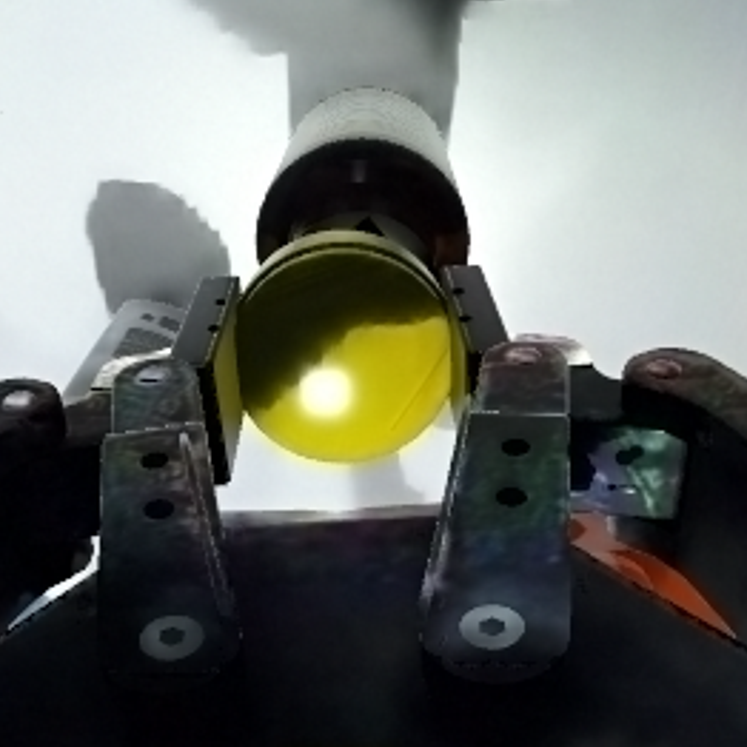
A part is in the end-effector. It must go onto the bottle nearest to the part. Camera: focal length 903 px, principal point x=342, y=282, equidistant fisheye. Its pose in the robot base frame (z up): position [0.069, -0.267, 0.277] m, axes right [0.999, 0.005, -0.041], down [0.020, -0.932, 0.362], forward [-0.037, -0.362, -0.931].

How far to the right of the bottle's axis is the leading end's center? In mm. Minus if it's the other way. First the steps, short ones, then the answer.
Leading end at x=342, y=335, bottle at x=359, y=285
Gap along the axis ≈ 19.1 mm
Pushed straight on, it lands at x=346, y=296
Its miss has a component of 12.5 px left
Scale that way ≈ 4.93 px/mm
Offset = 12.5 / 4.93 = 2.5 mm
=> -2.5
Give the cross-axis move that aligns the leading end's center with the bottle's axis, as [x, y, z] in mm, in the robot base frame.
[2.7, 2.4, 0.0]
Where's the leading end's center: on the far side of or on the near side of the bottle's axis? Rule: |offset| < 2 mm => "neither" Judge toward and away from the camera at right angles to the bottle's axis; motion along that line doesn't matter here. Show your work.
Leading end at x=342, y=335, bottle at x=359, y=285
Gap along the axis ≈ 19.1 mm
Pushed straight on, it lands at x=346, y=296
Its miss has a component of 11.6 px to the far side
Scale that way ≈ 4.58 px/mm
Offset = 11.6 / 4.58 = 2.5 mm
=> Far side
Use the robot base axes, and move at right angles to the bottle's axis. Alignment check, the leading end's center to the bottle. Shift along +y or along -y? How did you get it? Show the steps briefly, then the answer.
Move right ≈ 2.5 mm, along [1.00, -0.07, 0.00]
Move to the far side ≈ -2.5 mm, along [-0.07, -1.00, 0.00]
y: 2.5 × -0.07 + -2.5 × -1.0 = 2.3 mm
=> +y
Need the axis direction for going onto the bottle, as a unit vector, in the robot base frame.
[0.00, 0.00, -1.00]
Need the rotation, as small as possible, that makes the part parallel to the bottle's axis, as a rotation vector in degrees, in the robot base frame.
[5, -3, 0]
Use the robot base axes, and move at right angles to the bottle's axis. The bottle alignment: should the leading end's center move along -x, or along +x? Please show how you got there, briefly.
Move right ≈ 2.5 mm, along [1.00, -0.07, 0.00]
Move to the far side ≈ -2.5 mm, along [-0.07, -1.00, 0.00]
x: 2.5 × 1.0 + -2.5 × -0.07 = 2.7 mm
=> +x
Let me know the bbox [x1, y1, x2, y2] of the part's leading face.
[235, 230, 449, 432]
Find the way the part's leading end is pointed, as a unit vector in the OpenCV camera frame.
[-0.01, -0.28, 0.96]
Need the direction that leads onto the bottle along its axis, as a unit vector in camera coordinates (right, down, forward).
[0.04, -0.36, 0.93]
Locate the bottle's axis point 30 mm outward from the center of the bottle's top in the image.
x=355, y=349
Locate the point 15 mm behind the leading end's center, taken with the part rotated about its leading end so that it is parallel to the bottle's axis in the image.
x=338, y=372
